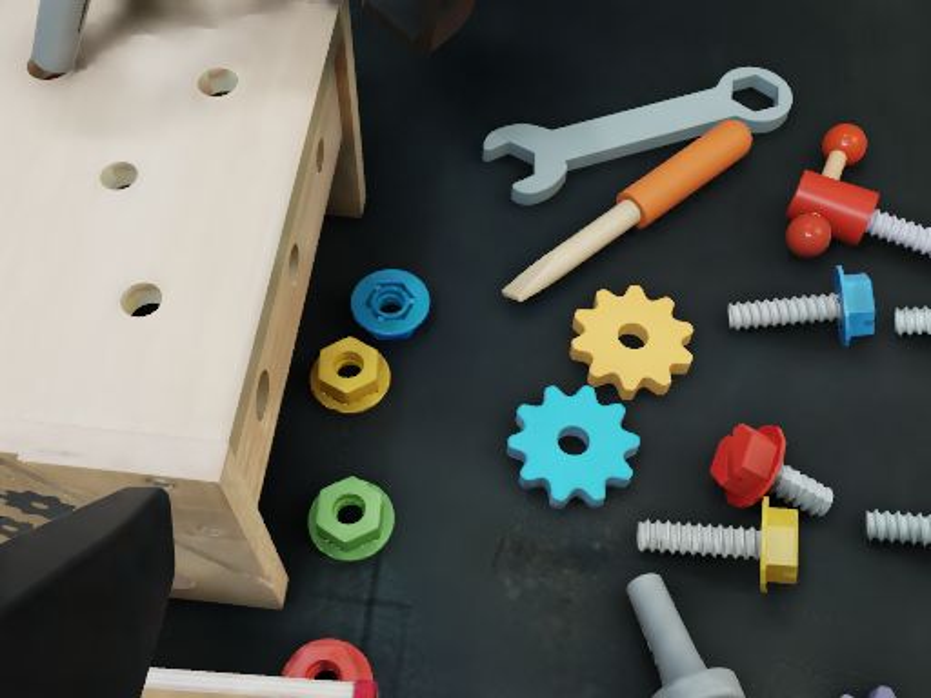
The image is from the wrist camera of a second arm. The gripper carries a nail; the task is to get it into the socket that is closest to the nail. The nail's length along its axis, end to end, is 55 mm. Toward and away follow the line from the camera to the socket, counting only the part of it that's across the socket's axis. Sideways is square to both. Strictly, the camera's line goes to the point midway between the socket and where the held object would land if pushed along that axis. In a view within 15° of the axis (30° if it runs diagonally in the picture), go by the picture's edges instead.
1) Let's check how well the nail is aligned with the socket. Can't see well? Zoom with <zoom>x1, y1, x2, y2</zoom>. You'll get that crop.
<zoom>0, 0, 190, 190</zoom>
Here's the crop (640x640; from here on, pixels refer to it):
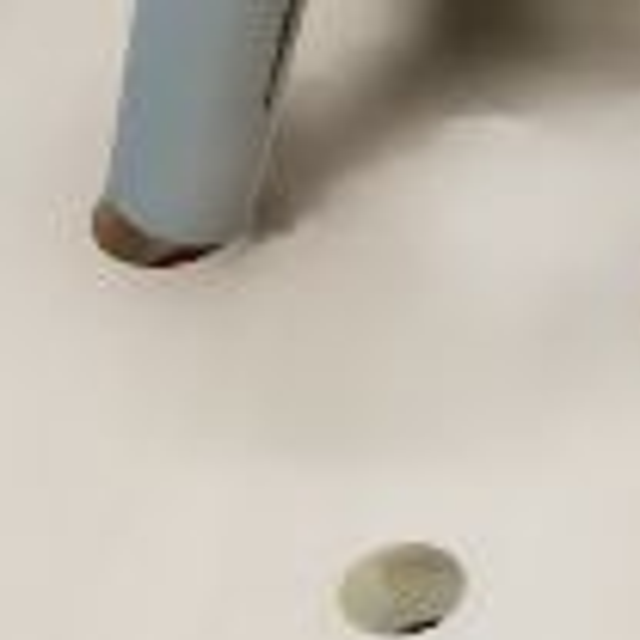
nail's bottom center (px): (179, 201)
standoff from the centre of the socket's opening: 5 mm
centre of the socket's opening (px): (169, 213)
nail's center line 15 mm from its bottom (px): (202, 86)
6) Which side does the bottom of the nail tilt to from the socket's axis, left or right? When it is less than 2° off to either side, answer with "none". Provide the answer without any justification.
left
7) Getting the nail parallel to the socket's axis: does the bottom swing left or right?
right
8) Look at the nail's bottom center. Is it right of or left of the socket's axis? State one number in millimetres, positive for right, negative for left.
1
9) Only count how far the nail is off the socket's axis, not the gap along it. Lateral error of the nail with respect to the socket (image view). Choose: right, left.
Right
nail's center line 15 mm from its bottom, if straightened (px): (130, 88)
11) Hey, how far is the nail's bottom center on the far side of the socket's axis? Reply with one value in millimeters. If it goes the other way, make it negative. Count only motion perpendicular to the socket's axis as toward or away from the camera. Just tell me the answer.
-4
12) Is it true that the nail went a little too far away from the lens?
No
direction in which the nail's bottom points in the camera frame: [-0.43, 0.59, 0.68]
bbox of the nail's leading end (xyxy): [105, 155, 250, 248]
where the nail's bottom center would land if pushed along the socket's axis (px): (192, 234)
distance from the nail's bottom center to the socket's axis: 4 mm
